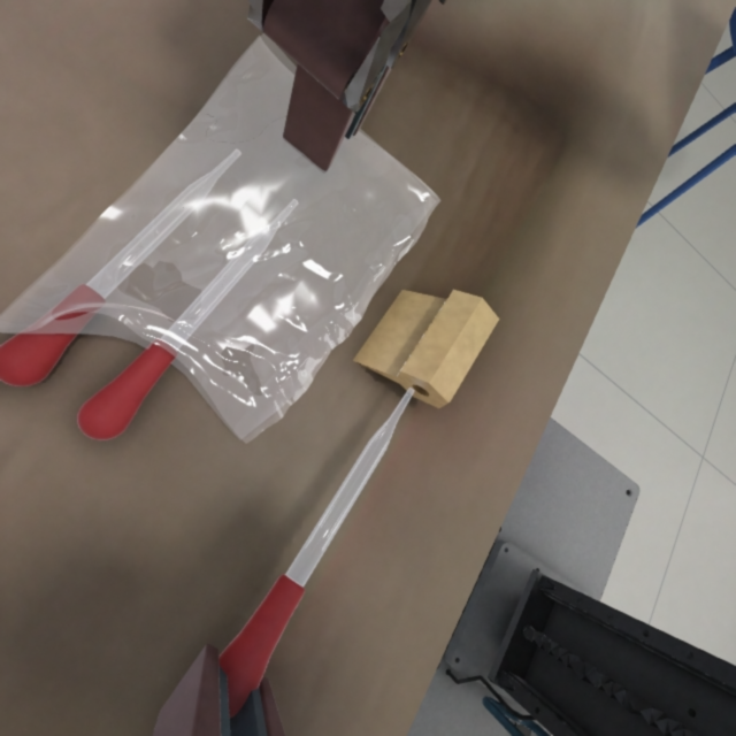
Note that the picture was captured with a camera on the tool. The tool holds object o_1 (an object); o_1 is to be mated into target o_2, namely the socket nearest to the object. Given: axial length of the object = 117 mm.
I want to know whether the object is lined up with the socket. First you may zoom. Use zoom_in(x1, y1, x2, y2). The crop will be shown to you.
zoom_in(350, 350, 470, 470)
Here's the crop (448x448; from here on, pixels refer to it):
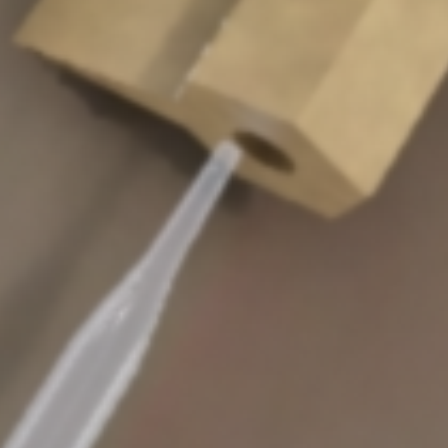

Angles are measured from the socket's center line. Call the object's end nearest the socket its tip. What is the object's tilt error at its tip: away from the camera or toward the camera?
The tip is off by 7° away from the camera.

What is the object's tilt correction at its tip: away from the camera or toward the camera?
The tip needs 7° toward the camera.
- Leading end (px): (230, 149)
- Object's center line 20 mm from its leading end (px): (135, 303)
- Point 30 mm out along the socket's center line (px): (111, 396)
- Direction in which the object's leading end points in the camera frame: [0.52, -0.75, 0.40]
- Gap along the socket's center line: 1.0 mm
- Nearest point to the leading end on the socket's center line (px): (259, 159)
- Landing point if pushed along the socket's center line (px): (235, 141)
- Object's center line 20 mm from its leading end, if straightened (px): (130, 307)
